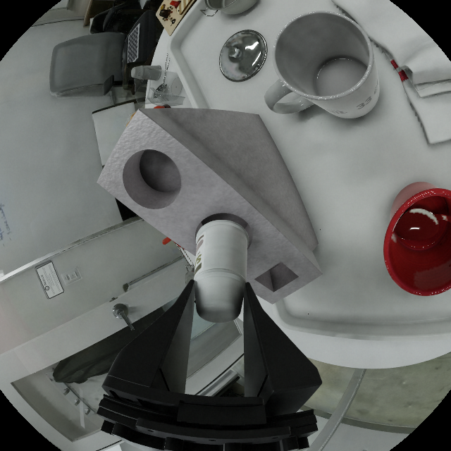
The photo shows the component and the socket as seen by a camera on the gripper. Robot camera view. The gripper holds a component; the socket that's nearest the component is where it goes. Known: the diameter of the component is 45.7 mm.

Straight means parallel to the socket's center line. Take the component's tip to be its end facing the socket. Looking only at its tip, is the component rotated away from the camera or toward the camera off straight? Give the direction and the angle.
Toward the camera, 6°
